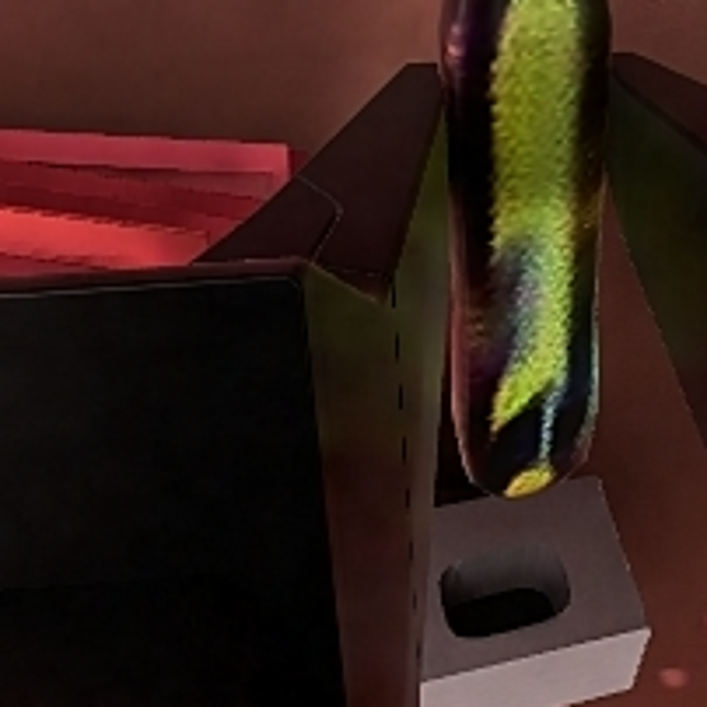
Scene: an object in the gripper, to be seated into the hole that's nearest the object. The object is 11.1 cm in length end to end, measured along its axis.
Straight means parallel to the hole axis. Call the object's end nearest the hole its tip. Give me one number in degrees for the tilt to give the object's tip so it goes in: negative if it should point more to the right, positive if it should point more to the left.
+5.2°
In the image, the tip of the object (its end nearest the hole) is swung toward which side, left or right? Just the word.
right
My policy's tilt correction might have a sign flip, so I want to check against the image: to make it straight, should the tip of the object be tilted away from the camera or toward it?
The tip should be tilted away from the camera.
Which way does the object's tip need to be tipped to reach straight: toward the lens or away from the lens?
Away from the lens, by 5.4°.
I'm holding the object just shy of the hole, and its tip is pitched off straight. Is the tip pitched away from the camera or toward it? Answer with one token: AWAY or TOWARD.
TOWARD
